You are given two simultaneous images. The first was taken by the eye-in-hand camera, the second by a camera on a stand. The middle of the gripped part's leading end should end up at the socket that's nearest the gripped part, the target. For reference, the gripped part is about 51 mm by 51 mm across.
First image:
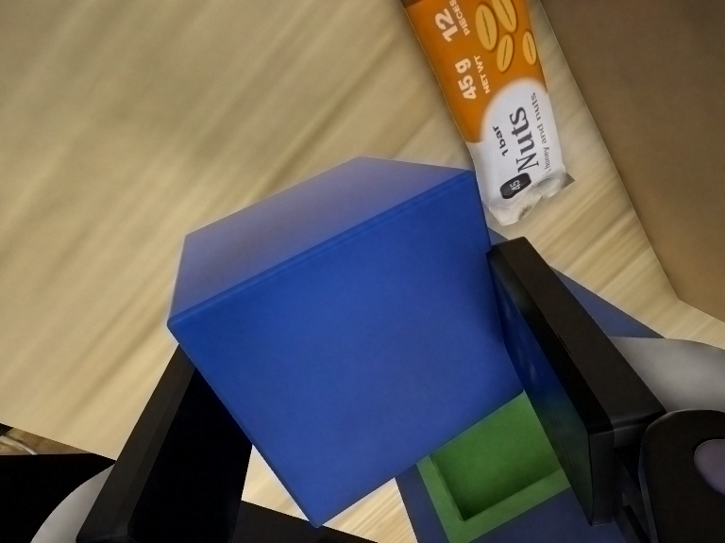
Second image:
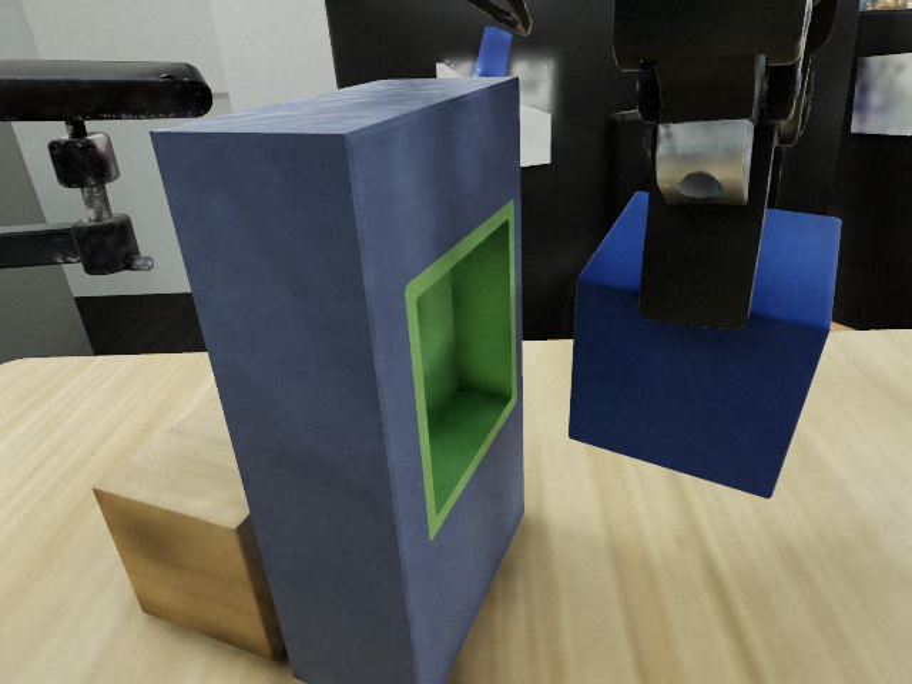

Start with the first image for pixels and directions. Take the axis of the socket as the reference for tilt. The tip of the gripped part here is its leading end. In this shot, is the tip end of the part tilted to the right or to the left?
It's tilted to the left.

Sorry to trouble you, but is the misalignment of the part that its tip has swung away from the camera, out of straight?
No

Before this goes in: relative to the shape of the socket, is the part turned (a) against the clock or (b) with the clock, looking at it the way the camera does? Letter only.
a

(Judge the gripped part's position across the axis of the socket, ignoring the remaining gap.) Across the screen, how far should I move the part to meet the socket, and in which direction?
30.6 mm to the right

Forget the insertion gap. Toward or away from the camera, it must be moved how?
Away from the camera

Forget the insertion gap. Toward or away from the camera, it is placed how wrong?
Too much toward the camera
